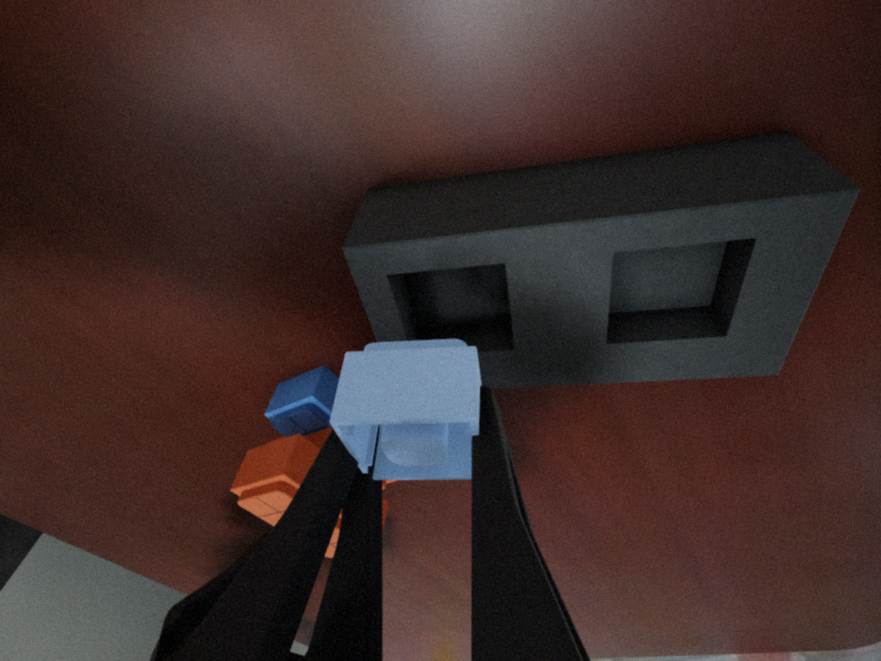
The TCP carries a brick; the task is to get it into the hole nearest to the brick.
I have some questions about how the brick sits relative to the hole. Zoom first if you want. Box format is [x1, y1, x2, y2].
[290, 180, 600, 490]
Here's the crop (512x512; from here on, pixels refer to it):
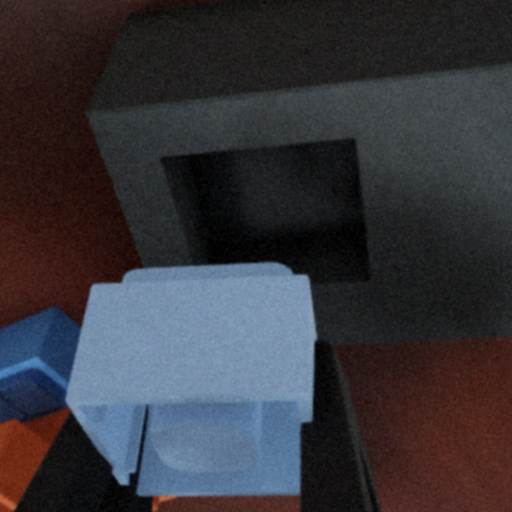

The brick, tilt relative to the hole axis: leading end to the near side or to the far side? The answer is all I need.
Near side

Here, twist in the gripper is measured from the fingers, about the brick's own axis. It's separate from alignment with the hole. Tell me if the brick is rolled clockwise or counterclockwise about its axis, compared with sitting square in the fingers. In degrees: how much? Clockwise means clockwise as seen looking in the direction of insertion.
Clockwise, 6.7 deg
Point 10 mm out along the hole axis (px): (267, 259)
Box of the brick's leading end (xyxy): [118, 258, 306, 359]
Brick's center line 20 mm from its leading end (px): (208, 426)
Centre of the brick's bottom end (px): (218, 314)
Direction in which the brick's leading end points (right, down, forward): [0.05, -0.77, 0.64]
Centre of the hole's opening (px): (271, 222)

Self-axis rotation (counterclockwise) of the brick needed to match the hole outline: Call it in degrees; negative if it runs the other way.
2.9

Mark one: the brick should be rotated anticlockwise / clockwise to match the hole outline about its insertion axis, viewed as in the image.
anticlockwise
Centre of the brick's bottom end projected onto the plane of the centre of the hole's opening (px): (234, 219)

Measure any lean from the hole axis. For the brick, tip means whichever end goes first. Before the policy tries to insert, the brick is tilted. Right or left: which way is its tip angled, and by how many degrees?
Left, 2.9 degrees

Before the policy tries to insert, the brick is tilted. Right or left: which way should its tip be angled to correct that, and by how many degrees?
Right, 2.9 degrees

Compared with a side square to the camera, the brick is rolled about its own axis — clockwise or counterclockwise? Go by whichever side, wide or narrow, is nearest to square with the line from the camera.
Counterclockwise
